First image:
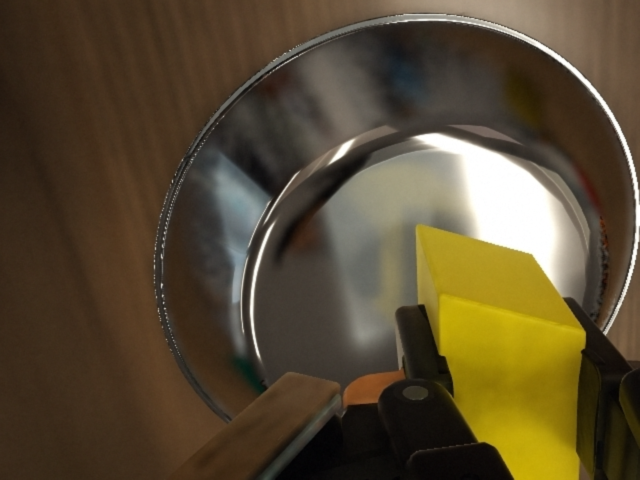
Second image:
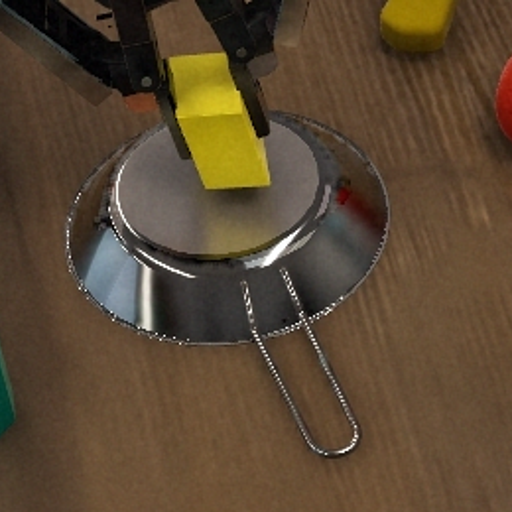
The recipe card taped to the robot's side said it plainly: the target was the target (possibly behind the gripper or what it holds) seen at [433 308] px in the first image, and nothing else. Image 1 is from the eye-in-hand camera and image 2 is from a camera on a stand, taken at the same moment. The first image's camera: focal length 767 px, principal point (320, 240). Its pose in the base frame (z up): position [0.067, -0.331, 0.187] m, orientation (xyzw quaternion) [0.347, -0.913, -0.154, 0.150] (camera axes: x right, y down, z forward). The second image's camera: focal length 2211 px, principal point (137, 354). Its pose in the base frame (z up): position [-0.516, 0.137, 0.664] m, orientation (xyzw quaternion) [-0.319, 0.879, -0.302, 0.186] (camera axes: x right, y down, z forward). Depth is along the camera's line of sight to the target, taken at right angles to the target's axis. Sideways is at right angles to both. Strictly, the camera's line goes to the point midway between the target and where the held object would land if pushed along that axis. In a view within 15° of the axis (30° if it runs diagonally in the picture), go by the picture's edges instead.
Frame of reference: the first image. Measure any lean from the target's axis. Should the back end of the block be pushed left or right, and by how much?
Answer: Right, 7°
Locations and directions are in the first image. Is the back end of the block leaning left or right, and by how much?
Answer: Left, 7°
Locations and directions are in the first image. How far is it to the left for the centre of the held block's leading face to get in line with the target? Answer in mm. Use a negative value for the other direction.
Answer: 7.3
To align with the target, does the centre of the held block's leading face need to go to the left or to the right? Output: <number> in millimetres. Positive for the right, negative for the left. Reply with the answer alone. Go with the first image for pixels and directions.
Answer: -7.3
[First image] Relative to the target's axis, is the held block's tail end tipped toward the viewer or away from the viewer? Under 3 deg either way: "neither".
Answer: toward
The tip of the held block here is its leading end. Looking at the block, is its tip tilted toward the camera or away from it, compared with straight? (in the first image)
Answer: away
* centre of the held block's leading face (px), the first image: (474, 315)
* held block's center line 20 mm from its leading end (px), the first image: (490, 356)
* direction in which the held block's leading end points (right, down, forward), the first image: [0.02, -0.34, 0.94]
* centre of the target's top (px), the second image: (220, 181)
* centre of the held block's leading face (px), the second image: (233, 157)
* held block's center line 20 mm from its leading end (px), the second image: (219, 121)
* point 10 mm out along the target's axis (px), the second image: (217, 164)
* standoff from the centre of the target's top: 10.3 mm
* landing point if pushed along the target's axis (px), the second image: (236, 175)
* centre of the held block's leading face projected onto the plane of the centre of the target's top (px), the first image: (460, 296)
